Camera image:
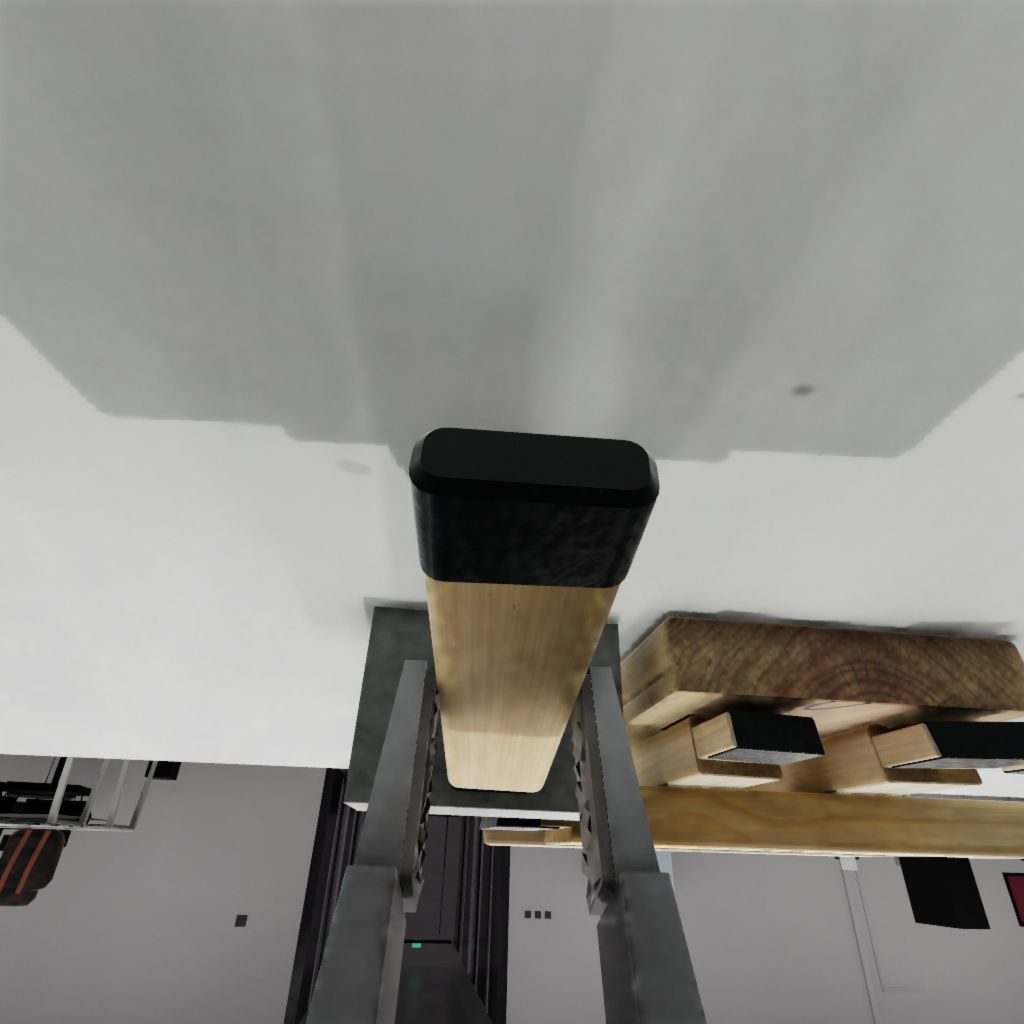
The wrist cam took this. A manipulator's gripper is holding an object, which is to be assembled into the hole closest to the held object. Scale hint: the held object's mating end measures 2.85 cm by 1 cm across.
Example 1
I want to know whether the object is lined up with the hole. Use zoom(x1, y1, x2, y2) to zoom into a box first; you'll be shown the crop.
zoom(330, 620, 570, 860)
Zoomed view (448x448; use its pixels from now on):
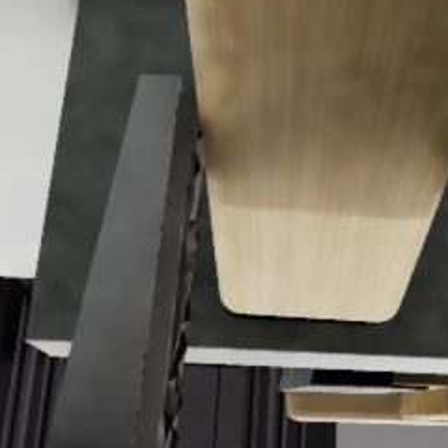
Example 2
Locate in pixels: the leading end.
(310, 287)
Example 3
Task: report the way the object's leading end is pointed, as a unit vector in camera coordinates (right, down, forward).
[-0.05, 0.61, 0.79]
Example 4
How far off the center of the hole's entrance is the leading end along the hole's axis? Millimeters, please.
Unclear when looking along the axis: roughly 0 to 19 mm. A look from the side would settle it.
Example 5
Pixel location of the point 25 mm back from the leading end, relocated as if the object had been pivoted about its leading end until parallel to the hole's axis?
(327, 266)
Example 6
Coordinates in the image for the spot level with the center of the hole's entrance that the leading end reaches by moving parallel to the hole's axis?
(304, 294)
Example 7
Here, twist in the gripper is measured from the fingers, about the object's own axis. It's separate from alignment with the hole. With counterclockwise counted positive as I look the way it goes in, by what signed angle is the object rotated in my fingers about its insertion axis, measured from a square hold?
-2°
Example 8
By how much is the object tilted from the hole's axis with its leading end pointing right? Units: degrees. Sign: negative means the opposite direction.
3
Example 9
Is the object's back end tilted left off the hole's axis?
Yes
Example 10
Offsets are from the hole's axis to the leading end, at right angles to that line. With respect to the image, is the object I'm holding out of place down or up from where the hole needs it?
down
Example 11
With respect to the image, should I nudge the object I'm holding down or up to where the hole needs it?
up
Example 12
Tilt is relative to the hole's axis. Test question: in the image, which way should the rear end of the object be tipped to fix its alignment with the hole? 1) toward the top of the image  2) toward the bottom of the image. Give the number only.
2
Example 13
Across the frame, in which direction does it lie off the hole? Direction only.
left
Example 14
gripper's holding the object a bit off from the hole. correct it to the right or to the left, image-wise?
to the right
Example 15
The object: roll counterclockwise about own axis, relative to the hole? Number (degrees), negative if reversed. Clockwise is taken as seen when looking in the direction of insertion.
-1
